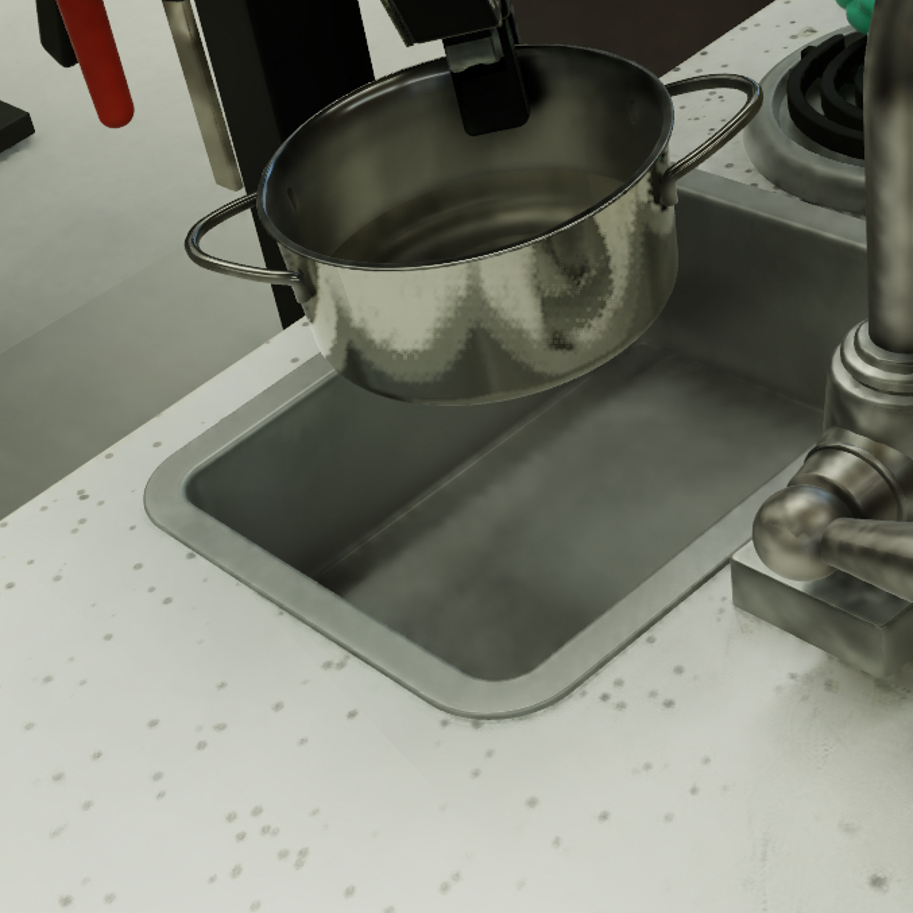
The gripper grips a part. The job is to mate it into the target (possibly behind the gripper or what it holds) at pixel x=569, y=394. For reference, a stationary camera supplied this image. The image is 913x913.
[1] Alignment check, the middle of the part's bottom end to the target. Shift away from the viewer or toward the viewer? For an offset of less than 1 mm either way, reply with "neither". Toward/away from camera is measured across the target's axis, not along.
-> toward
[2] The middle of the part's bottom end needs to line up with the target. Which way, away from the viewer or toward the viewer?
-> toward
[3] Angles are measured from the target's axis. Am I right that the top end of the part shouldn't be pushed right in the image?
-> No
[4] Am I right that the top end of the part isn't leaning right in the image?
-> Yes
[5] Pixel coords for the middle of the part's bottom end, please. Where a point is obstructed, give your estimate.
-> (495, 308)
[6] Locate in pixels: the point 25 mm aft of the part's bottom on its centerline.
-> (481, 245)
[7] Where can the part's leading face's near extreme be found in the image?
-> (510, 402)
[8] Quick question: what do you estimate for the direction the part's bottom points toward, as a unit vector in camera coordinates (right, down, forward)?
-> [0.31, 0.76, 0.57]
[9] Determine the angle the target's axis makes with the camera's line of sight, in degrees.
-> 53
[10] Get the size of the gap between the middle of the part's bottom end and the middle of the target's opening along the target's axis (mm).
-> 31.7
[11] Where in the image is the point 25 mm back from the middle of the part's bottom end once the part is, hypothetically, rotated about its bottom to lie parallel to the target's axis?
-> (483, 245)
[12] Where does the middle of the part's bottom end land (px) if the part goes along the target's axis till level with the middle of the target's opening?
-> (509, 385)
